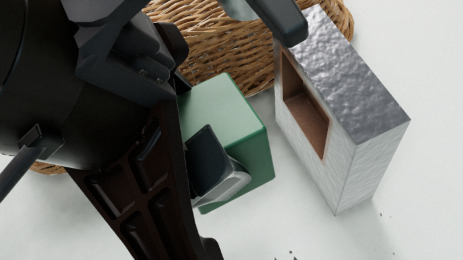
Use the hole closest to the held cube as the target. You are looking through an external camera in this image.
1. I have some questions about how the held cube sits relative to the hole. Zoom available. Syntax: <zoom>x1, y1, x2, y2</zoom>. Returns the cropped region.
<zoom>130, 0, 380, 250</zoom>
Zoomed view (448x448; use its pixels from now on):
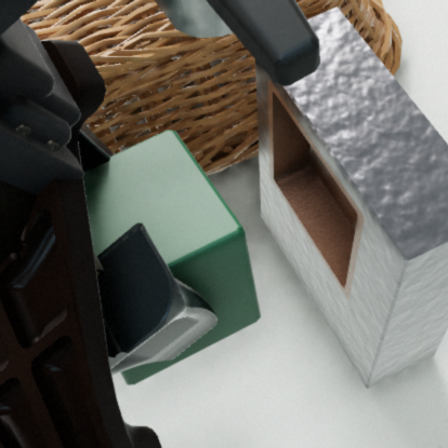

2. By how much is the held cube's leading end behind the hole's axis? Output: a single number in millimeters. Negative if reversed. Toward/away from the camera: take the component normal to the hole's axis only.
-4

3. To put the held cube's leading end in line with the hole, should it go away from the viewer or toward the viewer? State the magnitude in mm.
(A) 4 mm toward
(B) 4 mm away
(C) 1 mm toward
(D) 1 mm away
B

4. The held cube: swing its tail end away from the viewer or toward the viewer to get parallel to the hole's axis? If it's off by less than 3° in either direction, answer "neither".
neither

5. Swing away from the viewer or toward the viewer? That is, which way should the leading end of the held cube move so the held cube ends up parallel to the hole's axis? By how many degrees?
1° toward

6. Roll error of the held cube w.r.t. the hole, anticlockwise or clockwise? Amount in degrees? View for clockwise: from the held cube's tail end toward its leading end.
9° anticlockwise

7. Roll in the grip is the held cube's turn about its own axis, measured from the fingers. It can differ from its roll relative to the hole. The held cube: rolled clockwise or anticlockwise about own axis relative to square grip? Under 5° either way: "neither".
anticlockwise

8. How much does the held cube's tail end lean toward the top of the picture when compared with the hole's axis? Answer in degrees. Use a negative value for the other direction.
-1

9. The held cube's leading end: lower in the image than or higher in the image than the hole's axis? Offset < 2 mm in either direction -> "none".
higher
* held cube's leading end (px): (219, 224)
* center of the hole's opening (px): (310, 194)
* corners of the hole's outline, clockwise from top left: (272, 90), (358, 214), (344, 290), (273, 179)
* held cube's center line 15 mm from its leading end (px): (177, 244)
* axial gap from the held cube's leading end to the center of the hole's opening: 33 mm
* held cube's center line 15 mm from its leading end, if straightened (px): (177, 243)
